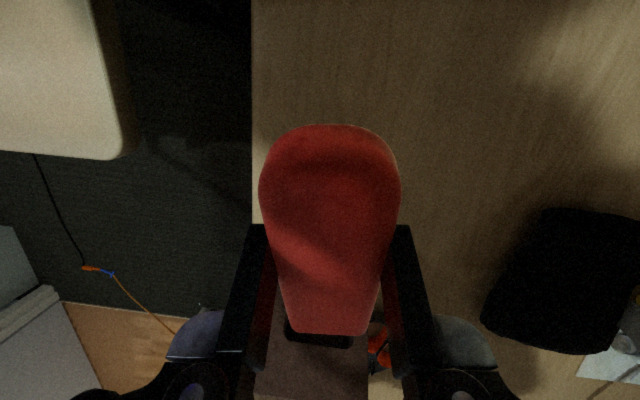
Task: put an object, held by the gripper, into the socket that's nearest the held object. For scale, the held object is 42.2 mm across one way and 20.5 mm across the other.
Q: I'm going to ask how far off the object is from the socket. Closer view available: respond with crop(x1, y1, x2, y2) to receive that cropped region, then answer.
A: crop(240, 20, 620, 400)
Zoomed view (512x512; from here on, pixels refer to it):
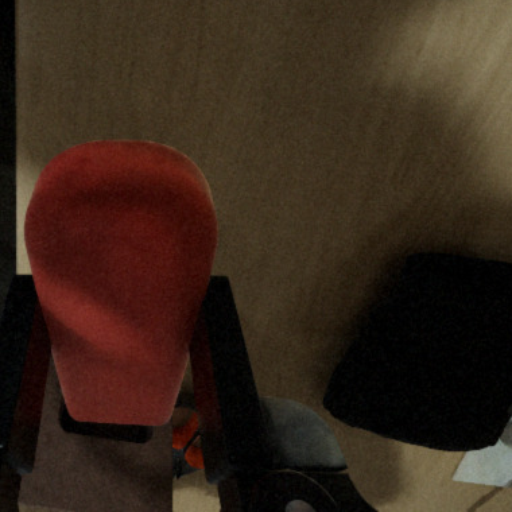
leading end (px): x=119, y=396
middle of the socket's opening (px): x=107, y=408
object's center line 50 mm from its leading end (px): x=119, y=339
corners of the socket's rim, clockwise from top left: x=65, y=375, x=155, y=388, x=153, y=445, x=55, y=430
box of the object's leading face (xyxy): [67, 370, 171, 426]
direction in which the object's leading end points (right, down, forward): [0.02, 0.69, 0.72]
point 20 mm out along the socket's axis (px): x=110, y=399
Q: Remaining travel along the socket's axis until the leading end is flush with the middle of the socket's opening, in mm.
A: Hard to tell from nearly end-on: roughly 27 to 47 mm. A side view would settle it.
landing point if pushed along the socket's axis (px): x=112, y=414
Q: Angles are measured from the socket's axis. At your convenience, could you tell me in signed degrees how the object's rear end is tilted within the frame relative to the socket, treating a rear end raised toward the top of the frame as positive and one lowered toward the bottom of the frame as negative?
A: +6°
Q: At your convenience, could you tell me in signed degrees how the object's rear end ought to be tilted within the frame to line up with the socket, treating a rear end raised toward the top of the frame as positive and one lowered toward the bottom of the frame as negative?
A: -6°
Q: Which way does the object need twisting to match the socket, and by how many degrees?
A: Clockwise, 4°
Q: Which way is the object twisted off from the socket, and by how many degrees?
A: Counterclockwise, 4°
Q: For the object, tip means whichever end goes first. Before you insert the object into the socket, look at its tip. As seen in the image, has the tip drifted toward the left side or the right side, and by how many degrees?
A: The right side, 5 degrees
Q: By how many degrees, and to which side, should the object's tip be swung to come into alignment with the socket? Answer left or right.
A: 5 degrees, left
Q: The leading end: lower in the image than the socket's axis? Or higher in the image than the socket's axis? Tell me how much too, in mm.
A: lower, 2.5 mm
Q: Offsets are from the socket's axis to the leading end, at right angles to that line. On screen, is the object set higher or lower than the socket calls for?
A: lower
